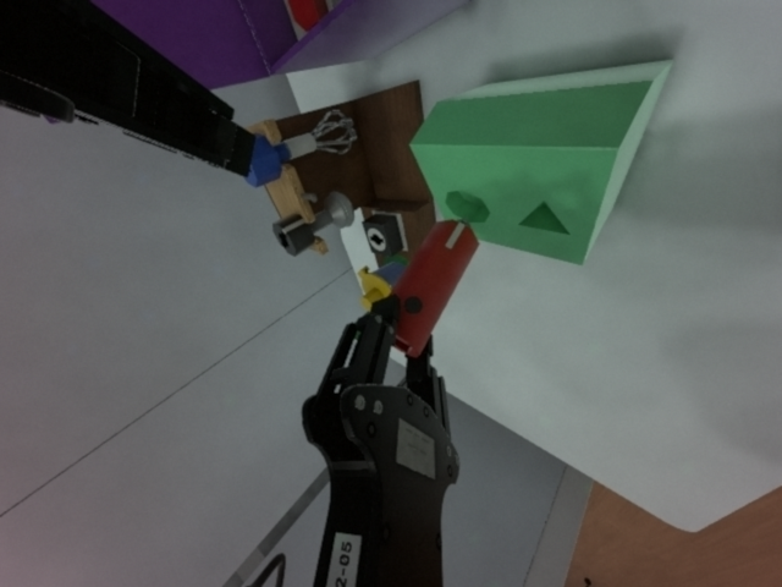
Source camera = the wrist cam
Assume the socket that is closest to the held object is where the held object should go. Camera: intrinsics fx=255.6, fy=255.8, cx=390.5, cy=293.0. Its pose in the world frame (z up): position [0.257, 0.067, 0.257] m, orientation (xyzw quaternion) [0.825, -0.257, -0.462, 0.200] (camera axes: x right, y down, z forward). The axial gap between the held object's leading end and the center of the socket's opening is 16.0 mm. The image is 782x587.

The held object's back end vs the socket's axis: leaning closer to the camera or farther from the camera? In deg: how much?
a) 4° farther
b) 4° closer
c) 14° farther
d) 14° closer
d
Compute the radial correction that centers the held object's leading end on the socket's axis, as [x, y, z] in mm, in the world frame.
[-6.5, 2.7, -1.3]
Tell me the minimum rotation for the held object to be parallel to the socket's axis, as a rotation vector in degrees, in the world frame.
[5, -12, -3]
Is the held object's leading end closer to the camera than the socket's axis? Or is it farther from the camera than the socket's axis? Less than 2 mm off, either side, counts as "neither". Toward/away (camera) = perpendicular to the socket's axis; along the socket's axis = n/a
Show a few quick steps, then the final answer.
Leading end at (463, 224), socket at (466, 207)
Gap along the axis ≈ 16.0 mm
Pushed straight in, it lands at (473, 206)
Its miss has a component of 4.2 px closer to the camera
Scale that way ≈ 0.74 px/mm
Offset = 4.2 / 0.74 = 5.7 mm
Final answer: Closer
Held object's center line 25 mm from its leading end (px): (449, 248)
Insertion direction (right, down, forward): [0.51, -0.85, 0.12]
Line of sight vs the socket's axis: 59°
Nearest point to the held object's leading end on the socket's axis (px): (456, 224)
